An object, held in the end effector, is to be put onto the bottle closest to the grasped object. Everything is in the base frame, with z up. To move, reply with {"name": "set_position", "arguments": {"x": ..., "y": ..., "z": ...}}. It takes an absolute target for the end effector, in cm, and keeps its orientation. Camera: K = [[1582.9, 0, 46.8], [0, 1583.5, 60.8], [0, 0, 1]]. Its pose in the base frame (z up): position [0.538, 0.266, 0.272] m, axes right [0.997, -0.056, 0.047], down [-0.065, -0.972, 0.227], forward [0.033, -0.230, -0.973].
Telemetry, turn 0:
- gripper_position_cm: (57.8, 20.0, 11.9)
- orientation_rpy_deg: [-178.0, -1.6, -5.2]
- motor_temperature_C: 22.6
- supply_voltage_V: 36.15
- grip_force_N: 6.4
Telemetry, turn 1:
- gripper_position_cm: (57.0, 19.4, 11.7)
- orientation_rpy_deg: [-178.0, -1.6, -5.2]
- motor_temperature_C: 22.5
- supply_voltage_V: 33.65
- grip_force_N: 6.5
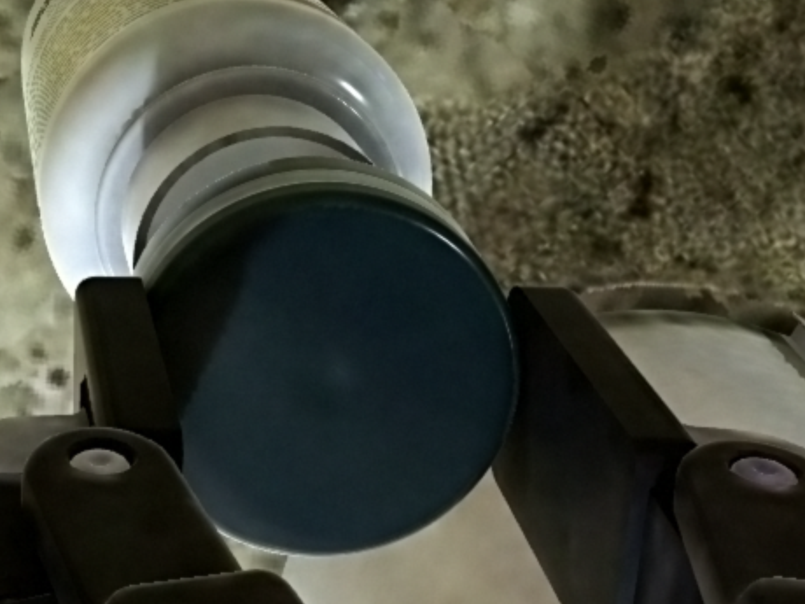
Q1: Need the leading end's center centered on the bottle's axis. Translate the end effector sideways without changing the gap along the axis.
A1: {"name": "set_position", "arguments": {"x": 56.8, "y": 19.9, "z": 11.7}}

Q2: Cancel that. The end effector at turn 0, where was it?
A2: (57.8, 20.0, 11.9)

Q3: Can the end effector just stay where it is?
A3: {"name": "set_position", "arguments": {"x": 57.0, "y": 19.4, "z": 11.7}}
